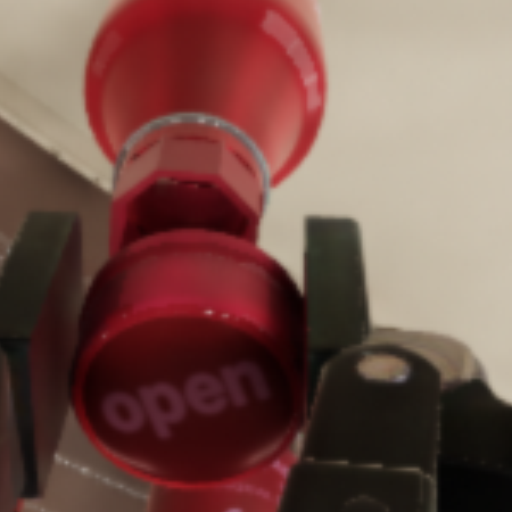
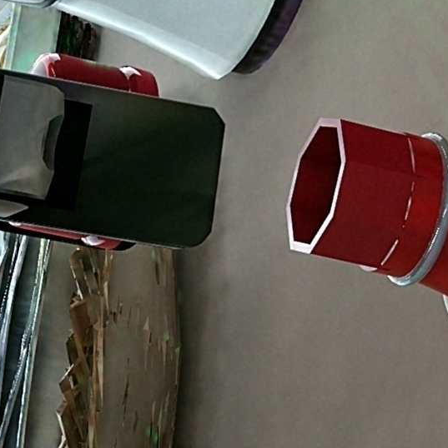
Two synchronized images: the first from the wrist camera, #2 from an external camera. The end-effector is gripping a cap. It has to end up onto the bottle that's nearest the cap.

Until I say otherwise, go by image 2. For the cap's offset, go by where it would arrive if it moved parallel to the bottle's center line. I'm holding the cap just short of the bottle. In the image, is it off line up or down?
down
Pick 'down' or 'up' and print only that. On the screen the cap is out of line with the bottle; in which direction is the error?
down
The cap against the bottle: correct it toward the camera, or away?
toward the camera
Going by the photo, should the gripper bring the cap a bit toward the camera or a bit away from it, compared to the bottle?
A bit toward the camera, 3.3 mm.
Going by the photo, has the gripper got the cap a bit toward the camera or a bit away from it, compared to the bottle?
A bit away from the camera, 3.3 mm.
